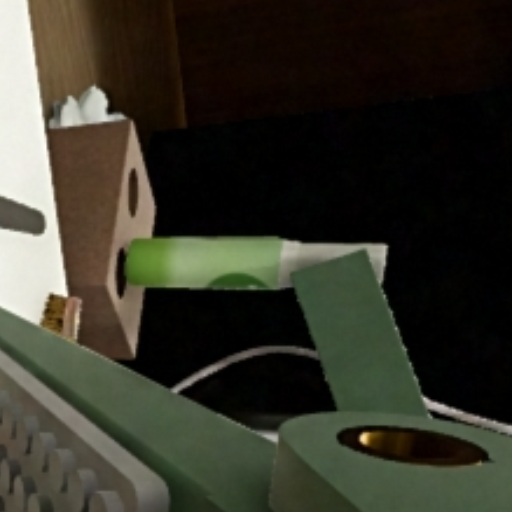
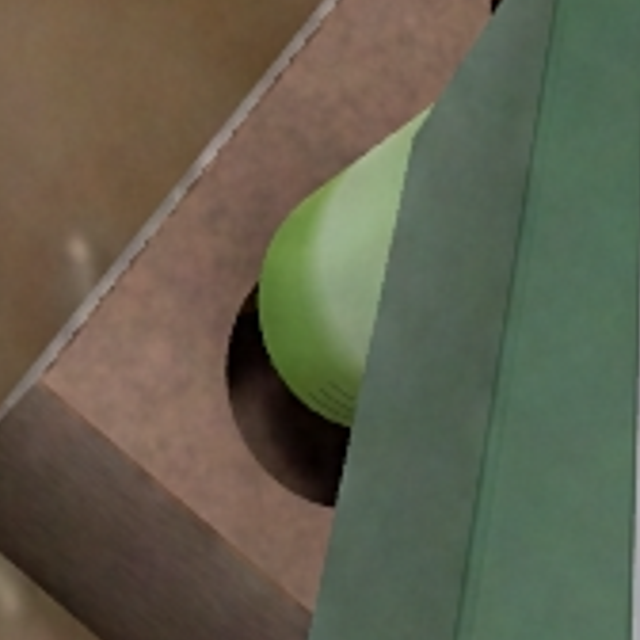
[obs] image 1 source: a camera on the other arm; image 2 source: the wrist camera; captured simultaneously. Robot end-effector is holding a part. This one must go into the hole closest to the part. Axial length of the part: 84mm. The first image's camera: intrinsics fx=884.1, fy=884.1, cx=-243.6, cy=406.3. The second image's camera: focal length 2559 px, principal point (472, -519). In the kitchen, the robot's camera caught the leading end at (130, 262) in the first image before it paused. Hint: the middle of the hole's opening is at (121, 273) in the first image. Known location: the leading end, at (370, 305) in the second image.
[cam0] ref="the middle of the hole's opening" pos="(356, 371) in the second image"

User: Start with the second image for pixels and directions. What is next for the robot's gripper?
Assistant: Swing the part's rear end 4° toward the top of the picture, pivoting on its leading end. Shift the part 4.3 mm toward the bottom of the picture. Then guide it straight in.
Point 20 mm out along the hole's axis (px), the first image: (175, 271)
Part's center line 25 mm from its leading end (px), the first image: (198, 263)
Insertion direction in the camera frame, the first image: [-0.83, -0.05, 0.56]
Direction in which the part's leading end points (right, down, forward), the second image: [-0.33, 0.44, 0.83]
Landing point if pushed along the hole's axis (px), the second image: (357, 315)
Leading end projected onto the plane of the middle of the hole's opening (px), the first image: (121, 262)
